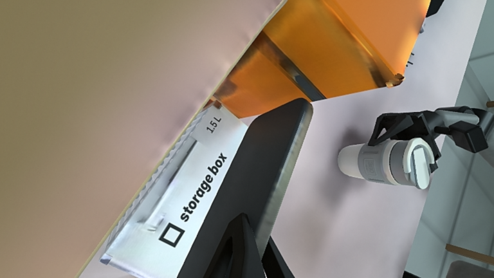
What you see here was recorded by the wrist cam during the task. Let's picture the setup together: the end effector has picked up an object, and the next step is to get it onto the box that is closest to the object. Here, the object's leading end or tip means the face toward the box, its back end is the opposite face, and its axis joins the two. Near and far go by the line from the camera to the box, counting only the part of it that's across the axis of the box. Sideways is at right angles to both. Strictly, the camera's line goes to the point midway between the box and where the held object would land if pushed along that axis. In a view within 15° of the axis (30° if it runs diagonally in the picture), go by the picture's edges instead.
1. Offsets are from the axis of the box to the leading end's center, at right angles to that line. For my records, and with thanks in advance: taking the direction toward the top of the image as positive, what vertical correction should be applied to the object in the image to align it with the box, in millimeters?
-2.6 mm
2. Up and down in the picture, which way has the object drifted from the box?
Up
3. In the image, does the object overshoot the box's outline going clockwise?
No.
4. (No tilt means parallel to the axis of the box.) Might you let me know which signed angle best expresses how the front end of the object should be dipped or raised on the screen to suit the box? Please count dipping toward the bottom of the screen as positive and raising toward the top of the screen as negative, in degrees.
-7°
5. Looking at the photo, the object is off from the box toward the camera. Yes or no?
Yes
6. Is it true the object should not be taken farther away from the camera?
No
